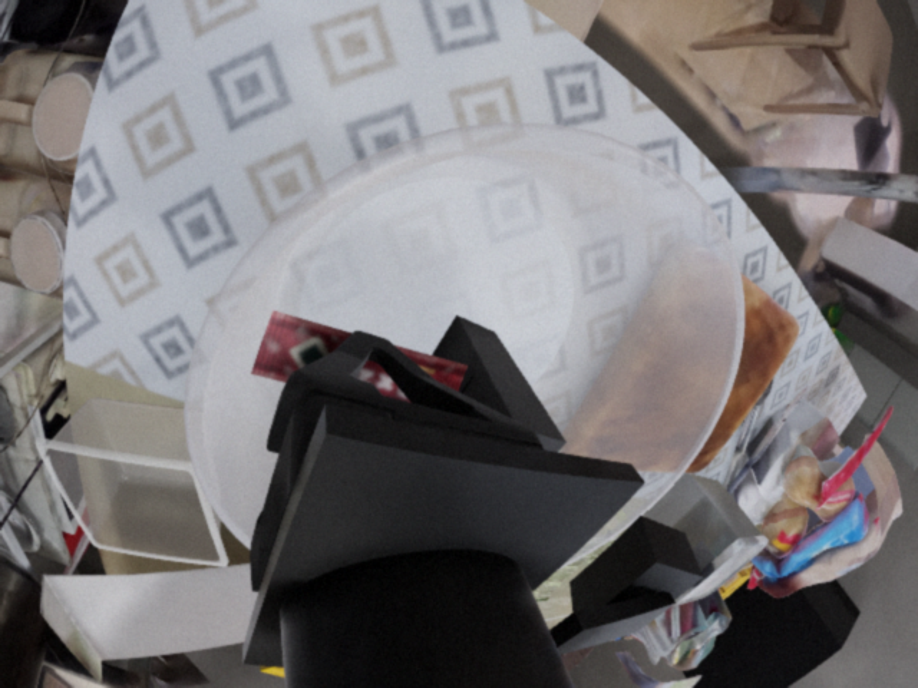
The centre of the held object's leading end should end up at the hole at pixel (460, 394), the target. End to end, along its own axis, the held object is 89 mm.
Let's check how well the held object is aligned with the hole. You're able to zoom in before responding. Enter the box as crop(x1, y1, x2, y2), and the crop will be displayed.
crop(170, 170, 520, 520)
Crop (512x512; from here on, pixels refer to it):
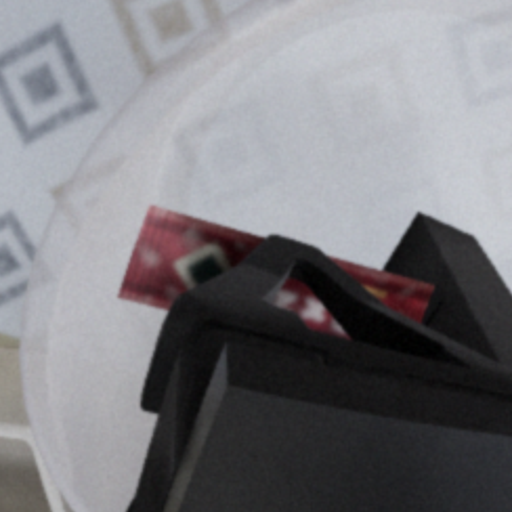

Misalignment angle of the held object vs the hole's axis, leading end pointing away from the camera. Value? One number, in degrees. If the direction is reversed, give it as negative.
2

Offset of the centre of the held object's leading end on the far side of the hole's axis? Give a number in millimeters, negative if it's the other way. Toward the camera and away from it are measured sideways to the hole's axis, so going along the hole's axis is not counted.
-10.9

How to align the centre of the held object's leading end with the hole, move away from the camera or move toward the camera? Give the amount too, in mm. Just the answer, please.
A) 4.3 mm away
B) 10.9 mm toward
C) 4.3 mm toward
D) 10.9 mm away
D

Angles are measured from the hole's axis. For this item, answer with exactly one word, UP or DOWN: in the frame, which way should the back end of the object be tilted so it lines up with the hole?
UP

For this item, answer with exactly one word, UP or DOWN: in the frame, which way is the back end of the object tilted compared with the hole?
DOWN

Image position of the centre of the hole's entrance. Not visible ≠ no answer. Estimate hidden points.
[424, 327]

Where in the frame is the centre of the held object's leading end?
[420, 325]

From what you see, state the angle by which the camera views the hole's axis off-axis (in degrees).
60

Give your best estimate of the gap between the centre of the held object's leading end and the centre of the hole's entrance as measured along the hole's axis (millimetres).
8.0

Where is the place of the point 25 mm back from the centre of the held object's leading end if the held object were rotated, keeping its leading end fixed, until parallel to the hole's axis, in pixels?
[348, 300]
